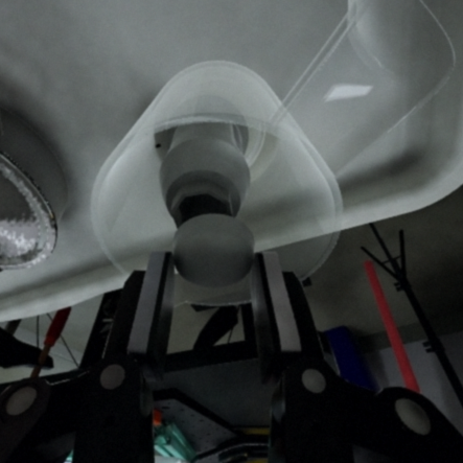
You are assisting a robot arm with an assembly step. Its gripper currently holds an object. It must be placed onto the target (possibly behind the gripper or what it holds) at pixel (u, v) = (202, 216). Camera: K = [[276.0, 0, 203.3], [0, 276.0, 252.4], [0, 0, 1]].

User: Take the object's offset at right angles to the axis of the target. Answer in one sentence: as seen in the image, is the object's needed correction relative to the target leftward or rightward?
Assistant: Its needed correction is leftward.
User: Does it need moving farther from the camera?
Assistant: No.
